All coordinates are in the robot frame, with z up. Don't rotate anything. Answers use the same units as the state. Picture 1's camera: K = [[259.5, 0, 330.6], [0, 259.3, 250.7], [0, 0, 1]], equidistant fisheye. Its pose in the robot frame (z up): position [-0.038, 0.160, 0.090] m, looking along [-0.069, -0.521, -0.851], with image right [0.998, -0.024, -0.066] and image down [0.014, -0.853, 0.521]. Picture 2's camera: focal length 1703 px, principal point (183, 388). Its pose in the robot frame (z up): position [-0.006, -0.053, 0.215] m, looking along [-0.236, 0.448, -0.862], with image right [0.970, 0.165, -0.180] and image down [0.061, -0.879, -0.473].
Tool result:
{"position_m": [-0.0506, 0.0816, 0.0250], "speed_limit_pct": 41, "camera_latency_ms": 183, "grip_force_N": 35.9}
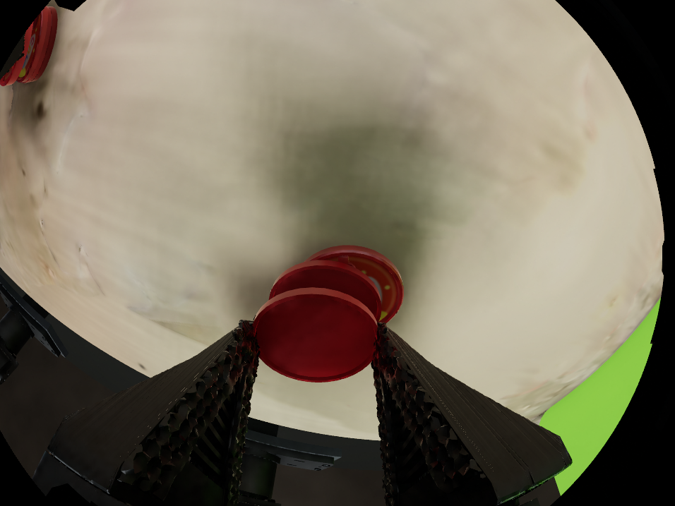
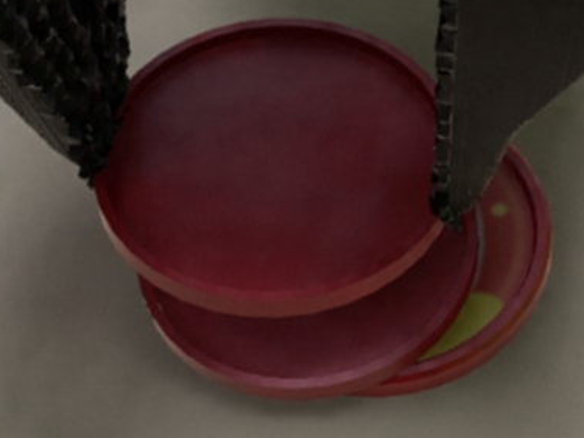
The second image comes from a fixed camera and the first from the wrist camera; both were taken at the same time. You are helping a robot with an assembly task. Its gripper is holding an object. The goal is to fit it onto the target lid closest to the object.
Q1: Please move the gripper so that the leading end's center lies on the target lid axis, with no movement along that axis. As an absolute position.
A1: [-0.0484, 0.0812, 0.0250]

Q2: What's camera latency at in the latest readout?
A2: 183 ms

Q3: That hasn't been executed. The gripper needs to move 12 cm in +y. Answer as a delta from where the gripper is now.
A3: [0.0000, 0.1200, 0.0000]
